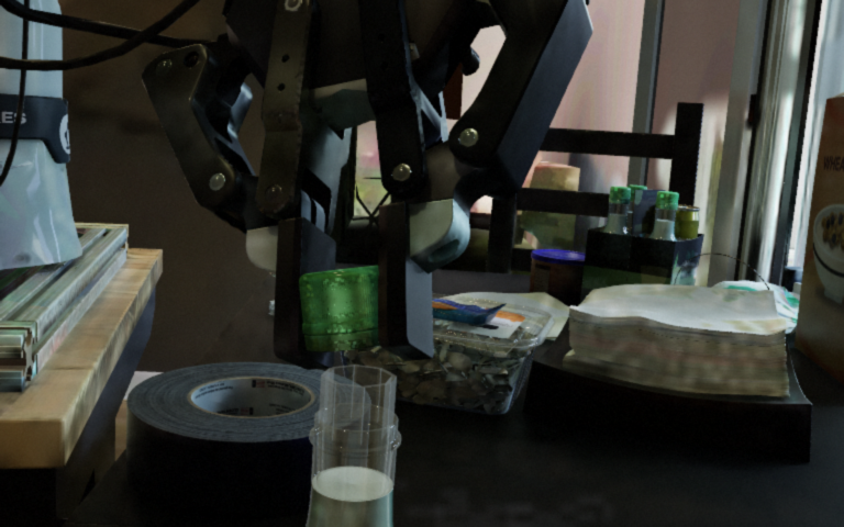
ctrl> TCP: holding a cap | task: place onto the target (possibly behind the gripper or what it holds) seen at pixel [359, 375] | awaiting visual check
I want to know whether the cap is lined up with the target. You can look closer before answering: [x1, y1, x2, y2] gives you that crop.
[280, 230, 480, 430]
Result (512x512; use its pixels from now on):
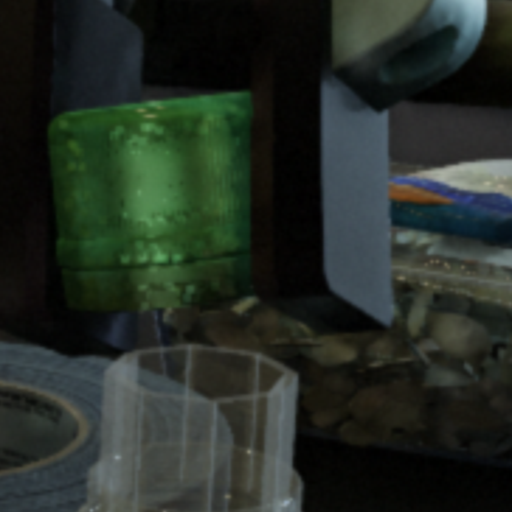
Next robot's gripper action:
Swing the cap's back end 10° right and 9° to the near side, pivoting on its leading end. Shift the cap 2 mm right and 9 mm to the far side. Then slide it straight on.
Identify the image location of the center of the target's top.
x=201, y=372
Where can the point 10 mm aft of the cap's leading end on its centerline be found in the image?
x=178, y=196
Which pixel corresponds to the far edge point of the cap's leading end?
x=194, y=279
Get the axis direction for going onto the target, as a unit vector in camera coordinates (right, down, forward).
[-0.07, 0.98, 0.17]
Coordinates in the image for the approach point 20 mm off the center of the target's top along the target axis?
x=212, y=192
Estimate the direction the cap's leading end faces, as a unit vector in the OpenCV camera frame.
[0.12, 0.99, 0.02]
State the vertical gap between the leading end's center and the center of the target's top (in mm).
11
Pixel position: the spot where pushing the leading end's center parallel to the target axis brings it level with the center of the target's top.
x=183, y=398
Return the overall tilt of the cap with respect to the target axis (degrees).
14
